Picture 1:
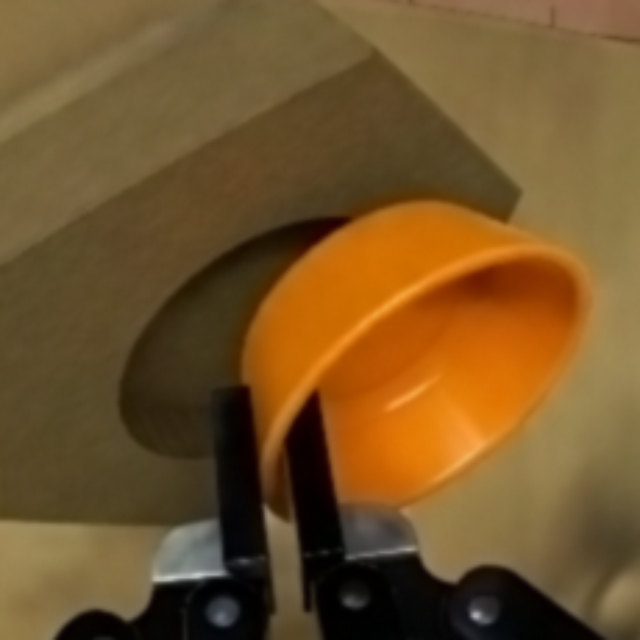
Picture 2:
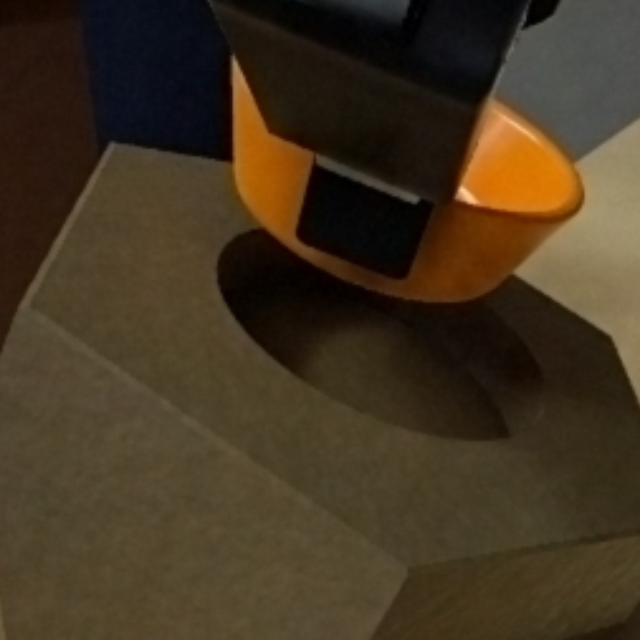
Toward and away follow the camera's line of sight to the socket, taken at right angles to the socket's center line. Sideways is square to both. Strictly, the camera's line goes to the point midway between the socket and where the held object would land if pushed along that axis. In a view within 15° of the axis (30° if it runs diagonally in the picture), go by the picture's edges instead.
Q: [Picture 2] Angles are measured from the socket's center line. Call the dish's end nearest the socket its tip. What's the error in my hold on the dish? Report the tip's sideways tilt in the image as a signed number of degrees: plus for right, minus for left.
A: 2°
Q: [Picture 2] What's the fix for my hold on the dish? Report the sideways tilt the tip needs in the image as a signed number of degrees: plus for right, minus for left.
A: -2°
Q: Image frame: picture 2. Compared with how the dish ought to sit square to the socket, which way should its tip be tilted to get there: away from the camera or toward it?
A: Toward it
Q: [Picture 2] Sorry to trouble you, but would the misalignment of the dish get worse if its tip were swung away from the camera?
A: Yes
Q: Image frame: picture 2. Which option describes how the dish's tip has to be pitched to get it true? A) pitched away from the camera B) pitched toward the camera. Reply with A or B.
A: B
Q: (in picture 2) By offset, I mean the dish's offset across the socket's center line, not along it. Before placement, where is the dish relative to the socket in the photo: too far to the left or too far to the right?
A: It's too far to the left.
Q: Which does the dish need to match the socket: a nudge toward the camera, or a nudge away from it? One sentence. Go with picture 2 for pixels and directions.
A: It needs a nudge toward the camera.
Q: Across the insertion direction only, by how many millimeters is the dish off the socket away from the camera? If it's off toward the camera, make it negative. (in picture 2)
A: +17.8 mm
